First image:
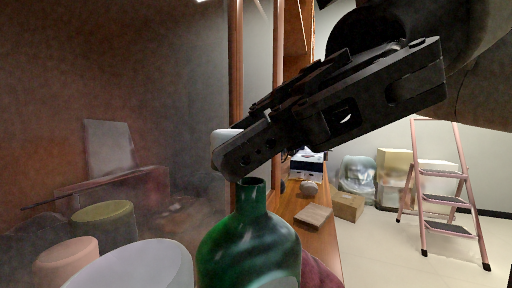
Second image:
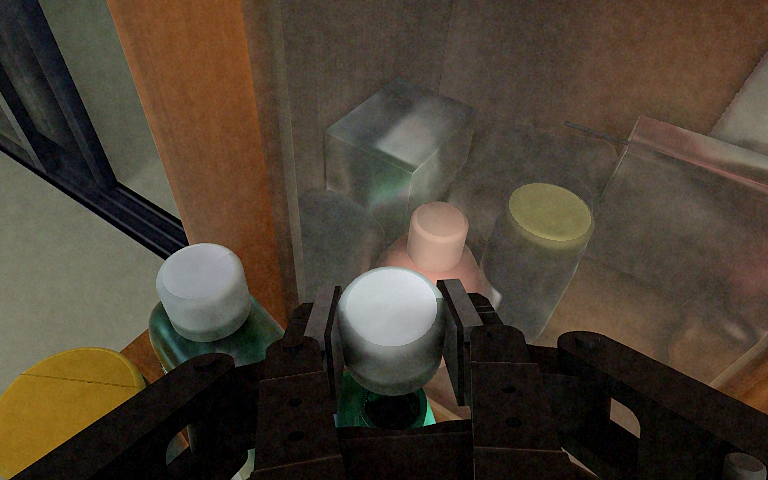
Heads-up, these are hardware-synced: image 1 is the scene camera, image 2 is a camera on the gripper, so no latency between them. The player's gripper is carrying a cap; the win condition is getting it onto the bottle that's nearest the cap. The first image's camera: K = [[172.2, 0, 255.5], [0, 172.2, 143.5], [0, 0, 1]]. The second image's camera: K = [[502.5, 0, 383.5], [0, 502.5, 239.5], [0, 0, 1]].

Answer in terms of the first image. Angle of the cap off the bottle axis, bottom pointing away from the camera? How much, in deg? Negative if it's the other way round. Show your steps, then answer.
If it were straight, the cap would be seen about 76° from end-on
It's seen about 72° from end-on
Its upper end leans 76 - 72 = 4° toward the camera, so its bottom points away from the camera
Answer: 4
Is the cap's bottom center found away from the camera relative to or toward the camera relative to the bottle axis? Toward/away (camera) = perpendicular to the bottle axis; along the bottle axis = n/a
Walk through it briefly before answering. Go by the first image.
The first image: bottom at (233, 165), bottle at (250, 181)
The second image: bottom at (392, 348), bottle at (392, 402)
Let g be the gap along the axis, d the offset away from the first image's camera, and s the offset to the right in the first image
s ≈ -11.9 mm
In the first image it looks 10.8 mm out along the axis: 0.95 g + 0.32 d + 0.02 s = 10.8
In the second image it looks -2.8 mm across the axis (right is positive): 1.0 d + 0.02 s = -2.8
Solving: g = 12.5 mm, d = -2.6 mm
Answer: Toward
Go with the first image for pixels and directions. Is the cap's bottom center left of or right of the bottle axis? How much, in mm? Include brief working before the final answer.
Bottom at (233, 165), bottle at (250, 181)
Gap along the axis ≈ 12.5 mm
Pushed straight on, it lands at (233, 182)
Its miss has a component of 16.8 px left
Scale that way ≈ 1.41 px/mm
Offset = 16.8 / 1.41 = 11.9 mm
Answer: 11.9 mm left
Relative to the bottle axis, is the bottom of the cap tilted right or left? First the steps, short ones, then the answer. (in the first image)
Bottom at (233, 165)
20 mm back along its center line: (234, 136)
If it were straight, that would be at (233, 136)
The difference has a component of 1.2 px right
At about 1.49 px/mm, that's 1.2 / 1.49 = 0.8 mm
Its upper end leans asin(0.8 / 20) = 2° that way, so its bottom points left
Answer: Left
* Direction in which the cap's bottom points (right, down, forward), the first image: [-0.05, 0.98, 0.19]
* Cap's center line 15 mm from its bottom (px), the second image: (392, 322)
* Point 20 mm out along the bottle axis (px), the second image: (397, 372)
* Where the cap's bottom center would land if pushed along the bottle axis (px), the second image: (389, 367)
